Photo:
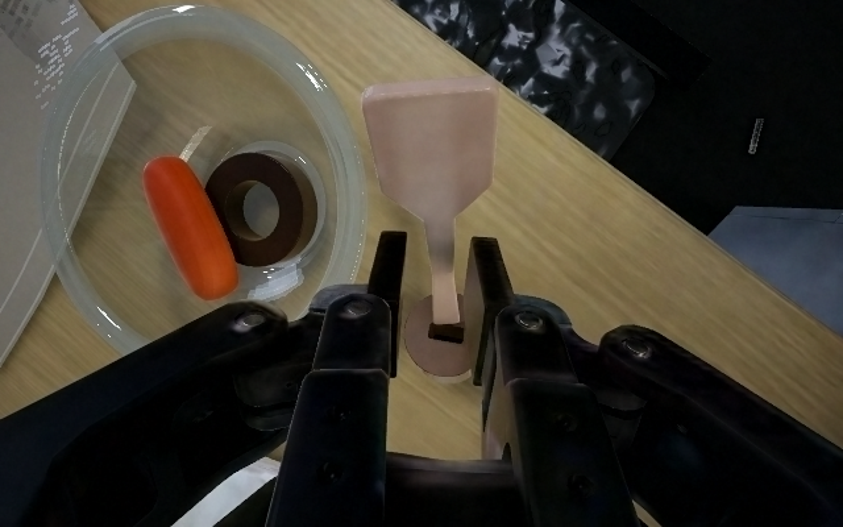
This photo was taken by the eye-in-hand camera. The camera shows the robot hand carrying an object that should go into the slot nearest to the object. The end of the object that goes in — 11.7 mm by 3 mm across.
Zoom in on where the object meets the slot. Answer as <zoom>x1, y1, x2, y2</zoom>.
<zoom>390, 240, 530, 380</zoom>
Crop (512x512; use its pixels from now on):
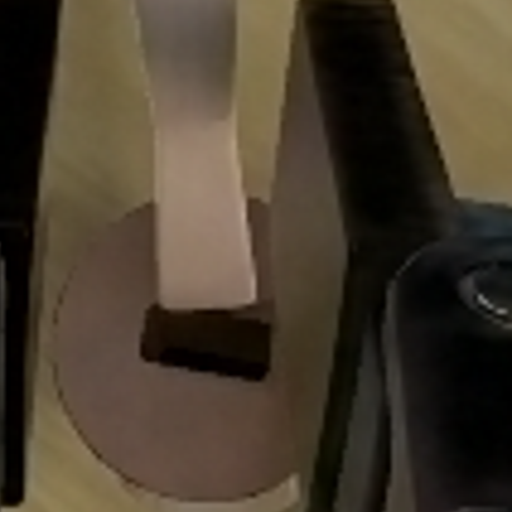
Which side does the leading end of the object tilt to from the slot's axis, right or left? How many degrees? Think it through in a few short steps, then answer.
Leading end at (207, 298)
50 mm back along its center line: (197, 167)
If it were straight, that would be at (192, 196)
The difference has a component of 5.2 px right
At about 10.6 px/mm, that's 5.2 / 10.6 = 0.5 mm
Its back end leans asin(0.5 / 50) = 1° that way, so its leading end points left
Answer: left, 1°
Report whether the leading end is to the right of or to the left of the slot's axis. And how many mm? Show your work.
Leading end at (207, 298), slot at (206, 342)
Gap along the axis ≈ 4.8 mm
Pushed straight in, it lands at (208, 305)
Its miss has a component of 2.6 px right
Scale that way ≈ 8.08 px/mm
Offset = 2.6 / 8.08 = 0.3 mm
Answer: right, 0.3 mm
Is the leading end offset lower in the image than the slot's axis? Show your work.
Leading end at (207, 298), slot at (206, 342)
Gap along the axis ≈ 4.8 mm
Pushed straight in, it lands at (208, 305)
Its miss has a component of 36.3 px toward the top of the picture
Scale that way ≈ 8.02 px/mm
Offset = 36.3 / 8.02 = 4.5 mm
Answer: no
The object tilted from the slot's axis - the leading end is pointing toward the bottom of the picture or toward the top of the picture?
down
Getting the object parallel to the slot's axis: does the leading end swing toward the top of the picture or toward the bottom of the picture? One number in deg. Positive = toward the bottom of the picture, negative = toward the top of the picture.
-3
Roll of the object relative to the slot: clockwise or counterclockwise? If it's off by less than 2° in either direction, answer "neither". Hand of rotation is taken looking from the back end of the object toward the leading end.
counterclockwise
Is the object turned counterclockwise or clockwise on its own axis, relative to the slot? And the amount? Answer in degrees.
counterclockwise, 14°
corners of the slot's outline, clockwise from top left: (147, 301), (276, 323), (266, 383), (137, 360)
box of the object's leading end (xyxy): [162, 283, 252, 313]
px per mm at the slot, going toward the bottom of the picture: 8.1
